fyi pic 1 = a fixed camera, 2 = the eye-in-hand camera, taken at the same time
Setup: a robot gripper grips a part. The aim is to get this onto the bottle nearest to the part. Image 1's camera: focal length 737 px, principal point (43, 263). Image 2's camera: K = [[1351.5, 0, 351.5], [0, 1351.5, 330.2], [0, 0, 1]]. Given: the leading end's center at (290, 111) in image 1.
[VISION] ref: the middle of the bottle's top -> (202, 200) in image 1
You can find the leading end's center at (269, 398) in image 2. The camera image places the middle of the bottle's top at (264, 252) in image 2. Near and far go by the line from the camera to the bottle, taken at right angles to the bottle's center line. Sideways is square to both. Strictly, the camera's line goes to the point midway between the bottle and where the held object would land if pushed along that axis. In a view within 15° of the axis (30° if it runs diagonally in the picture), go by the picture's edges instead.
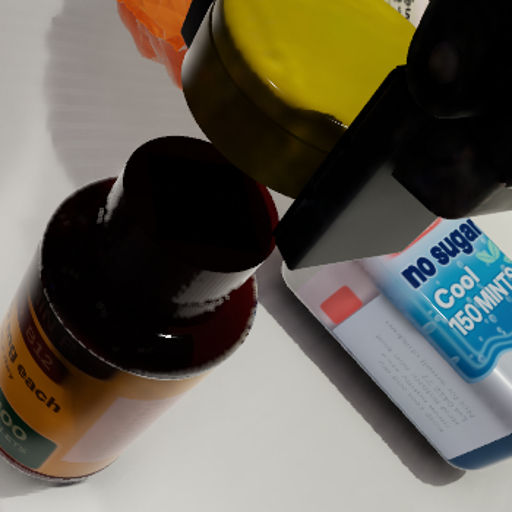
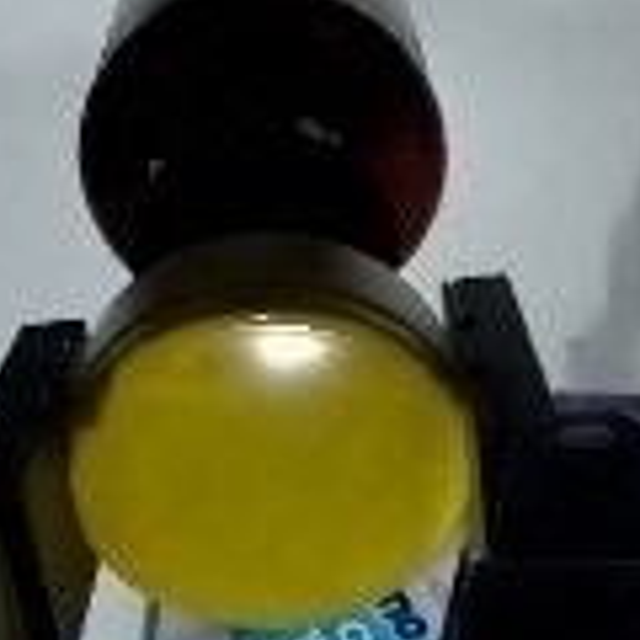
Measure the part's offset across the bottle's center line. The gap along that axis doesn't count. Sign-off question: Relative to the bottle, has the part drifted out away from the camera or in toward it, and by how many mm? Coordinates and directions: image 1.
Out away from the camera, 3.3 mm

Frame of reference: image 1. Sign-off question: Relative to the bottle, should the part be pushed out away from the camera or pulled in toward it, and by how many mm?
In toward the camera, 3.3 mm

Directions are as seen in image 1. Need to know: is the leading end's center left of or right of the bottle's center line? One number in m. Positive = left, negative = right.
-0.0028

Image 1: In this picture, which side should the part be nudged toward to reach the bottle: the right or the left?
It should be nudged toward the left.
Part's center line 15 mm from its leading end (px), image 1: (345, 41)
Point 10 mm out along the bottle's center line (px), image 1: (226, 167)
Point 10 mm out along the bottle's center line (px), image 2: (264, 294)
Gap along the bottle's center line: 0.0247 m
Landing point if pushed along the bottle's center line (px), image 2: (269, 284)
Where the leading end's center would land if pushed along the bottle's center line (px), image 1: (221, 199)

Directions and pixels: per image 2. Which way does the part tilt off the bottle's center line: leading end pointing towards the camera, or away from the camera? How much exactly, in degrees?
Towards, 1.3 deg

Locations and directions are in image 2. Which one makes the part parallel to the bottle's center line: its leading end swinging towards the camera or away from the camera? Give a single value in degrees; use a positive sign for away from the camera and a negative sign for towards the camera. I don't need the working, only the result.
1.3

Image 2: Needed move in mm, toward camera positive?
4.3 mm

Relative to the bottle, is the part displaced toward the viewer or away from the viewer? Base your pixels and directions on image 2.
Away from the viewer
